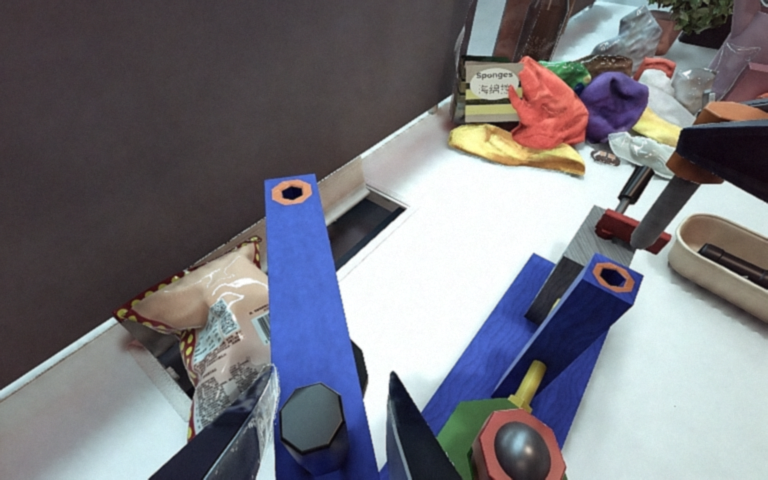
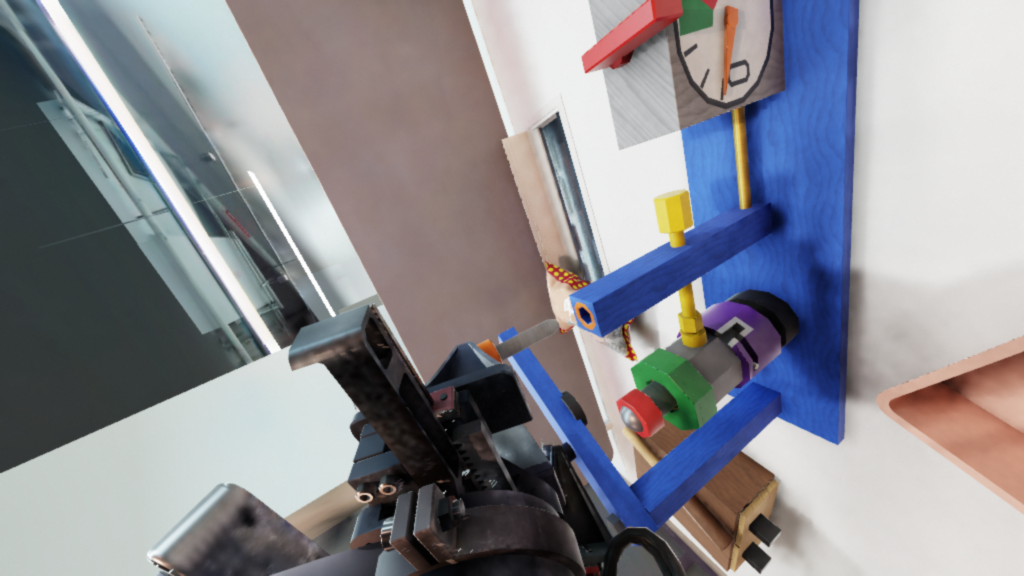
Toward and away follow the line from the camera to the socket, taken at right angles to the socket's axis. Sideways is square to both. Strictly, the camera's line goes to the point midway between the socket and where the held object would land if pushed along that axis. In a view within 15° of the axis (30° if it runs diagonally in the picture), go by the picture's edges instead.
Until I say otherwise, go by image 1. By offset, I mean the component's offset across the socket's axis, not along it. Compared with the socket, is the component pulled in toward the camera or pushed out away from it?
Pushed out
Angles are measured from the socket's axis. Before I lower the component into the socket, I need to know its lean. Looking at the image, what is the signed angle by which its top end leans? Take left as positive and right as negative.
2.9°
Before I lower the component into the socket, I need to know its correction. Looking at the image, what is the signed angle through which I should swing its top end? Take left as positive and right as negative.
-2.9°
